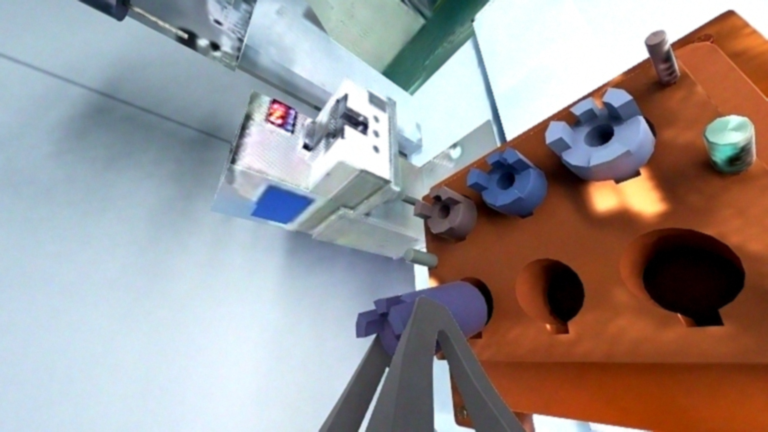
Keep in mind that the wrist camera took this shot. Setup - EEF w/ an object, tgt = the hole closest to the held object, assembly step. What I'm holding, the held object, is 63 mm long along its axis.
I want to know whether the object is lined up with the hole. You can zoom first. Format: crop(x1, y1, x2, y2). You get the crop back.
crop(340, 210, 530, 400)
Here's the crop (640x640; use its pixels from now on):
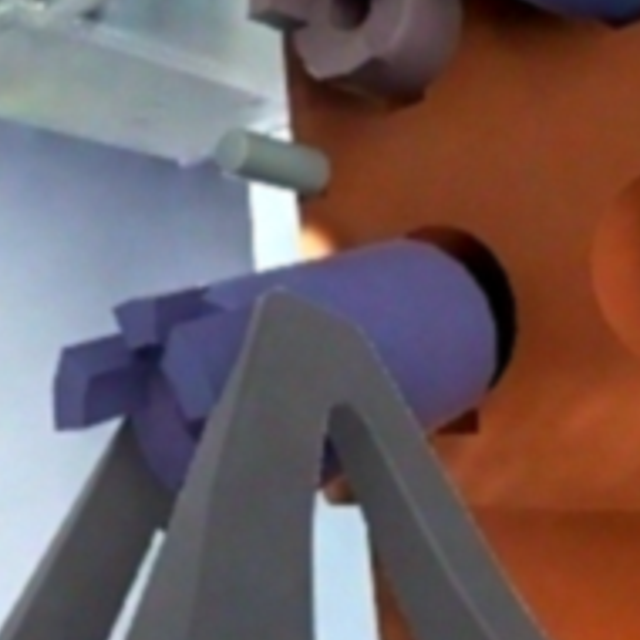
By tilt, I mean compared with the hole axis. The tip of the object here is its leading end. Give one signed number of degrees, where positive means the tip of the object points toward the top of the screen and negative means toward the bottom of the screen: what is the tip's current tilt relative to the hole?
14
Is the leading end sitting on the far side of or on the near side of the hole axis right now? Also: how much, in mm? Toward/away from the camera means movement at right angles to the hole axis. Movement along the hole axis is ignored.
0.0 mm
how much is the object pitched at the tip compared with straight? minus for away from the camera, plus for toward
-7°
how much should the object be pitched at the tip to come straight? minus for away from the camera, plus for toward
+7°
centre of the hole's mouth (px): (440, 325)
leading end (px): (414, 325)
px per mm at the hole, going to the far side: 5.2
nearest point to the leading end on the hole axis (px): (414, 322)
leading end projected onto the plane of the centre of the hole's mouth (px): (440, 329)
